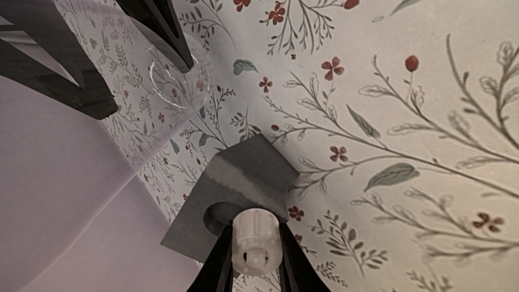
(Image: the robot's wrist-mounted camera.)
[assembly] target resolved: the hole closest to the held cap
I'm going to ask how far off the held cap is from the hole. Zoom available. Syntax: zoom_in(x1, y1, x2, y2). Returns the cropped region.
zoom_in(160, 132, 320, 292)
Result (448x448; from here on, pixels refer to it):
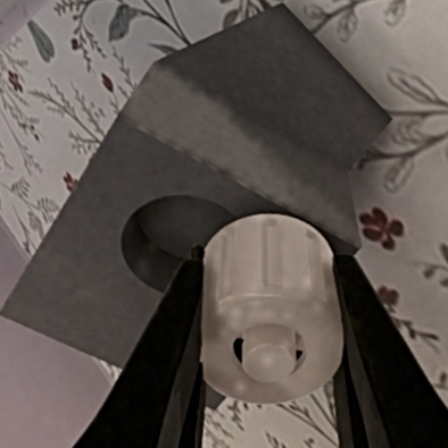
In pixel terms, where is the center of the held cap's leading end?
[267, 269]
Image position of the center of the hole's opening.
[185, 248]
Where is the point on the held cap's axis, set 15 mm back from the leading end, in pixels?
[268, 333]
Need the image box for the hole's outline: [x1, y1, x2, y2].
[121, 195, 250, 297]
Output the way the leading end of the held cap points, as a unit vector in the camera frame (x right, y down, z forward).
[-0.04, -0.32, 0.95]
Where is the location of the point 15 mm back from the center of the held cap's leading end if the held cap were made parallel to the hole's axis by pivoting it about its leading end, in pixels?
[264, 334]
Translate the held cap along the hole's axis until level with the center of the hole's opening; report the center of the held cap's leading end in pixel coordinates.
[268, 248]
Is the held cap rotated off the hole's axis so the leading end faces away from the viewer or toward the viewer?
Away
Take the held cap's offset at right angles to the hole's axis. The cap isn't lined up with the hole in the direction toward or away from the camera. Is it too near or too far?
Too near
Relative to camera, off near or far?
Near
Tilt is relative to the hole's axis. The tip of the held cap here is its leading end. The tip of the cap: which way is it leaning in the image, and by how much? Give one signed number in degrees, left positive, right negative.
3°
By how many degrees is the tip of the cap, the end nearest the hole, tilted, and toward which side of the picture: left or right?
3° to the left
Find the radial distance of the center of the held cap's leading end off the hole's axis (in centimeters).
1.8
